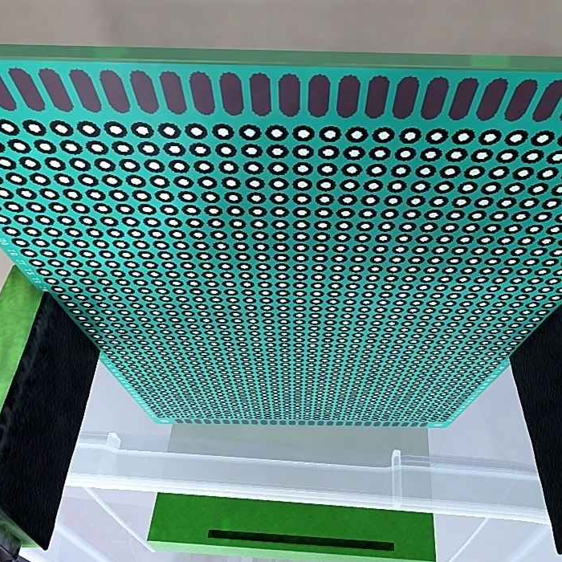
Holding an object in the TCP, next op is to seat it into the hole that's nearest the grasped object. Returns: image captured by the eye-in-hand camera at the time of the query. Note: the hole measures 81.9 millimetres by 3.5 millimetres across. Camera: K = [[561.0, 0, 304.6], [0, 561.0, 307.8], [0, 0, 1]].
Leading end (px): [301, 423]
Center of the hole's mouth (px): [300, 540]
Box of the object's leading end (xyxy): [155, 418, 446, 428]
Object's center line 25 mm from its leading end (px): [303, 396]
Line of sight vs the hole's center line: 13 degrees
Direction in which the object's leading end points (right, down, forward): [-0.02, 0.44, 0.90]
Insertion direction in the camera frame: [0.00, 0.59, 0.81]
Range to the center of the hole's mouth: 26.7 cm

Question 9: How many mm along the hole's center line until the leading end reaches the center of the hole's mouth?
Hard to tell when looking along the axis: about 101 to 129 mm. A look from the side would settle it.
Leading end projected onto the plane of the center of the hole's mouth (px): [302, 533]
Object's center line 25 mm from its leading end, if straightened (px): [301, 379]

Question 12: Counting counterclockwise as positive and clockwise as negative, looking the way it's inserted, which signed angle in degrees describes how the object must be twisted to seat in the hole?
-3°

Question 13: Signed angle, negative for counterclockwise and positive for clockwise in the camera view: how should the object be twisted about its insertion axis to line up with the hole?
3°

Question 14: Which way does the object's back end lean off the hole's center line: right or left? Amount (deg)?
1 degree right

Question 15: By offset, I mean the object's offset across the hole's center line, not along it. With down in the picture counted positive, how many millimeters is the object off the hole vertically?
-2.9 mm

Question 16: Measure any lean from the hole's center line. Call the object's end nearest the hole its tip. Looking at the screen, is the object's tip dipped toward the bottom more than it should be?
No

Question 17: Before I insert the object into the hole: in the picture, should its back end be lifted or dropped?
Lifted
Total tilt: 10 degrees
